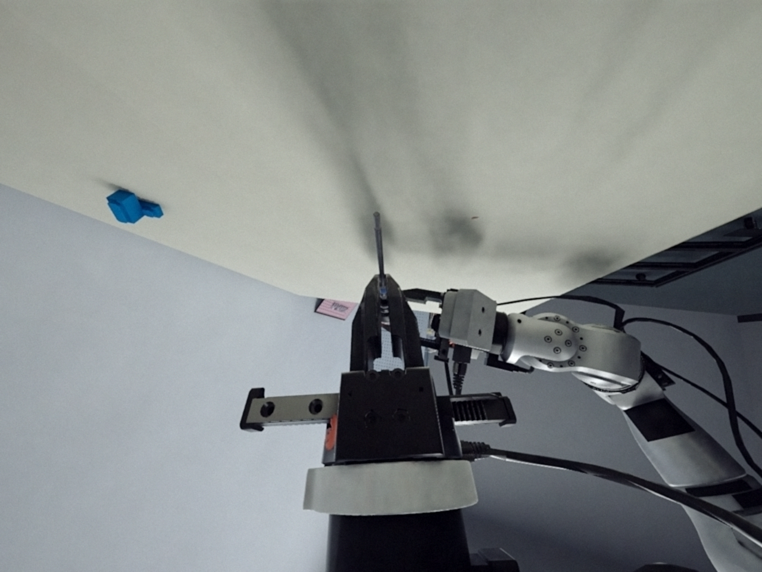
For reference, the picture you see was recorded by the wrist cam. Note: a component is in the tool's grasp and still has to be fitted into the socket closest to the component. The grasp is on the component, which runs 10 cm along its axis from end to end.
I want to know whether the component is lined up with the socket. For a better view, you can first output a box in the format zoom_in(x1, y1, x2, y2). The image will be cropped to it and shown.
zoom_in(320, 240, 420, 340)
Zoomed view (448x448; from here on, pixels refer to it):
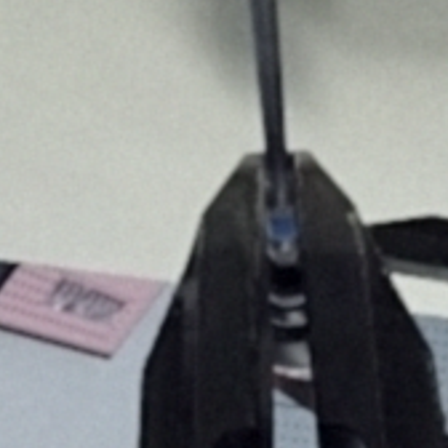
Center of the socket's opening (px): (287, 272)
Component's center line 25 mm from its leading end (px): (279, 193)
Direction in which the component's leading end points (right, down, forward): [0.04, 0.39, 0.92]
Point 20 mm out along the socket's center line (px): (285, 258)

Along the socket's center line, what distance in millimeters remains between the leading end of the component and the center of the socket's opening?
Can't tell exactly from nearly end-on: roughly 0 to 6 mm. A side view would help.
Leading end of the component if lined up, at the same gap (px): (286, 270)
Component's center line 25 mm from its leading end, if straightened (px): (281, 226)
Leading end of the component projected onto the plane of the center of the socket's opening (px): (285, 249)

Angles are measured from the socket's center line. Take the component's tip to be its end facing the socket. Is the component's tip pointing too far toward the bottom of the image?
Yes

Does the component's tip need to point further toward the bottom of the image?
No

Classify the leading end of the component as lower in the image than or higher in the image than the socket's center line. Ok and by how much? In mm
4.2 mm higher

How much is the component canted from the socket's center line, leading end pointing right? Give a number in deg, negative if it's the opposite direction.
1

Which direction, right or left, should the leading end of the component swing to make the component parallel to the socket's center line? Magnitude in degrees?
1° left
